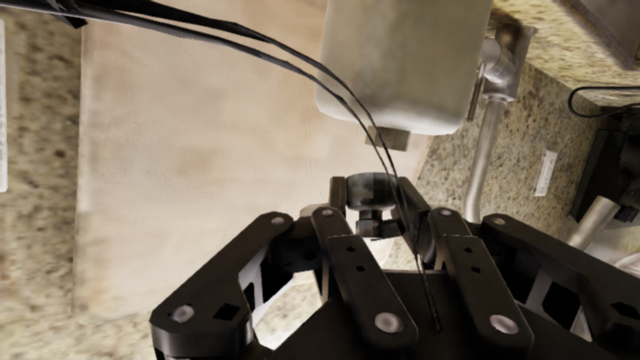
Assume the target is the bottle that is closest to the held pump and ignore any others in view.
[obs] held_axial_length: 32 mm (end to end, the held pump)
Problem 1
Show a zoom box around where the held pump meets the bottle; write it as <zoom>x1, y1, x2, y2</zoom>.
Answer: <zoom>280, 90, 450, 260</zoom>
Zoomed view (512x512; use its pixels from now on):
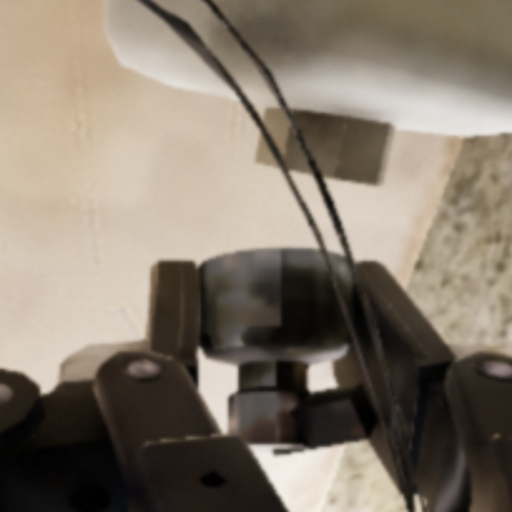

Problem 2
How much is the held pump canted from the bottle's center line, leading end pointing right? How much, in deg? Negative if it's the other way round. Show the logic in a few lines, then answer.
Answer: Leading end at (274, 264)
30 mm back along its center line: (271, 446)
If it were straight, that would be at (238, 433)
The difference has a component of 34.5 px right
At about 6.12 px/mm, that's 34.5 / 6.12 = 5.6 mm
Its back end leans asin(5.6 / 30) = 11° that way, so its leading end points left
So: -11

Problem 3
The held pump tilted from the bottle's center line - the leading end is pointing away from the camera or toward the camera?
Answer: away
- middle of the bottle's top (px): (318, 173)
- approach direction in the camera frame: [0.18, -0.97, -0.17]
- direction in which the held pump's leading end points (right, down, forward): [0.05, -0.97, 0.23]
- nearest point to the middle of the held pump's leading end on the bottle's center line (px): (296, 279)
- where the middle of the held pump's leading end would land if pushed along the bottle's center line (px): (294, 166)
